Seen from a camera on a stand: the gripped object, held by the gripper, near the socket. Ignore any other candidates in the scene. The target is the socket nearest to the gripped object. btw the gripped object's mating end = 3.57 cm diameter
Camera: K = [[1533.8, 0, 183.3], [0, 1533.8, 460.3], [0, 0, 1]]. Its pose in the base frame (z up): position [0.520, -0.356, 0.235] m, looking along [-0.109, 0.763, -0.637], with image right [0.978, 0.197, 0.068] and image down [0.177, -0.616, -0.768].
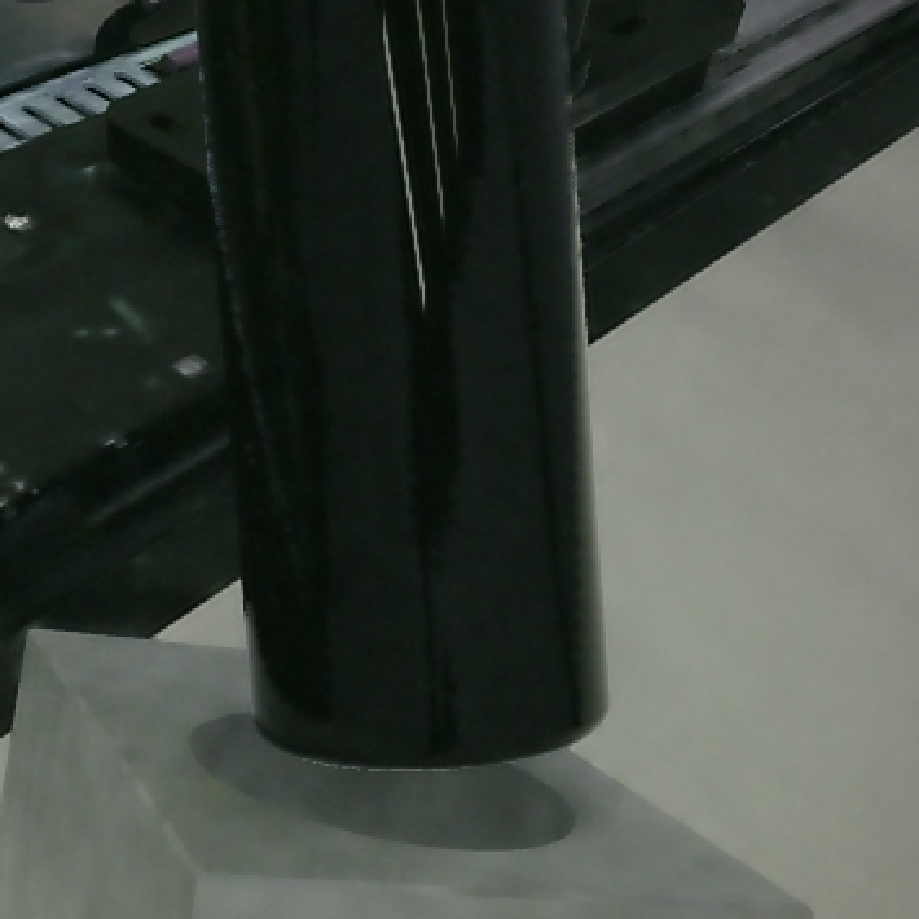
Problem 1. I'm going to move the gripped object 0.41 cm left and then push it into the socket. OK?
No. Tilt the gripped object's rear end 15 degrees right, pivoting on its leading end. Then make that move, and slide it straight in.

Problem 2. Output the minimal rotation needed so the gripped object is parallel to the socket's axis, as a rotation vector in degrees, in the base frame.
[1, 12, -8]

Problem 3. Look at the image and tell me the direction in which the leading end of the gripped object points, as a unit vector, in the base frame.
[0.25, -0.54, -0.80]

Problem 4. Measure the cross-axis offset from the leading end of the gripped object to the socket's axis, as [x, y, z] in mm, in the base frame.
[-4.1, 0.1, 0.0]
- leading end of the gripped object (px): (429, 726)
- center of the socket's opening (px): (379, 773)
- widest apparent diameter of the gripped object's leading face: 354 px
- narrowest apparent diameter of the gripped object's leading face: 90 px
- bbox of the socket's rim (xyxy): [188, 711, 575, 850]
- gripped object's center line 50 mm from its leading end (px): (392, 229)
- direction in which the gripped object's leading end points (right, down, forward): [0.08, 0.99, 0.07]
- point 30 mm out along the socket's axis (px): (433, 485)
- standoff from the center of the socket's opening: 0.58 cm
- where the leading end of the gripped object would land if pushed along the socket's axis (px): (419, 781)
